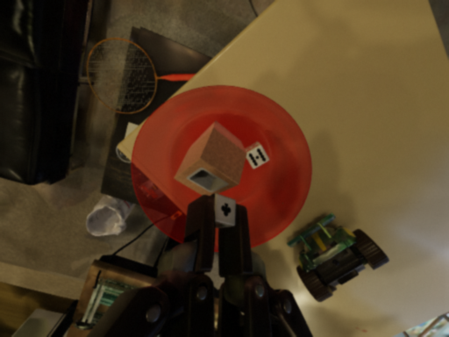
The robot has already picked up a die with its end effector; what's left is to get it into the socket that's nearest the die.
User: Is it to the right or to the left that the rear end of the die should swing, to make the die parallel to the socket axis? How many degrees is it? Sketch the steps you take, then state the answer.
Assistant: Leading end at (217, 198)
10 mm back along its center line: (216, 214)
If it were straight, that would be at (213, 213)
The difference has a component of 3.6 px to the right
At about 1.71 px/mm, that's 3.6 / 1.71 = 2.1 mm
Its rear end leans asin(2.1 / 10) = 12° that way, so its leading end points to the left
So: left, 12°

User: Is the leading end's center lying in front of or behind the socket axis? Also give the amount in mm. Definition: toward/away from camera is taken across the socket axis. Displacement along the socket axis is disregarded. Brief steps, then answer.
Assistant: Leading end at (217, 198), socket at (206, 181)
Gap along the axis ≈ 7.8 mm
Pushed straight in, it lands at (221, 187)
Its miss has a component of 1.8 px away from the viewer
Scale that way ≈ 0.79 px/mm
Offset = 1.8 / 0.79 = 2.3 mm
So: behind, 2.3 mm

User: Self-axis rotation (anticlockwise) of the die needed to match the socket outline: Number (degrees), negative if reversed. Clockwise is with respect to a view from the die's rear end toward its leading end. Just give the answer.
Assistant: 6

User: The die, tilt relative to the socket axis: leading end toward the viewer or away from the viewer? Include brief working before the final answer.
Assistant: Leading end at (217, 198)
10 mm back along its center line: (216, 214)
If it were straight, that would be at (213, 213)
The difference has a component of 0.8 px away from the viewer
At about 0.66 px/mm, that's 0.8 / 0.66 = 1.2 mm
Its rear end leans asin(1.2 / 10) = 7° that way, so its leading end points toward the viewer
So: toward
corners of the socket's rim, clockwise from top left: (189, 178), (203, 168), (225, 183), (210, 191)
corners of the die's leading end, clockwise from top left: (199, 197), (216, 192), (236, 199), (218, 203)
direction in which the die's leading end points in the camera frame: [0.07, -0.89, 0.45]
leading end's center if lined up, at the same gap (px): (202, 191)
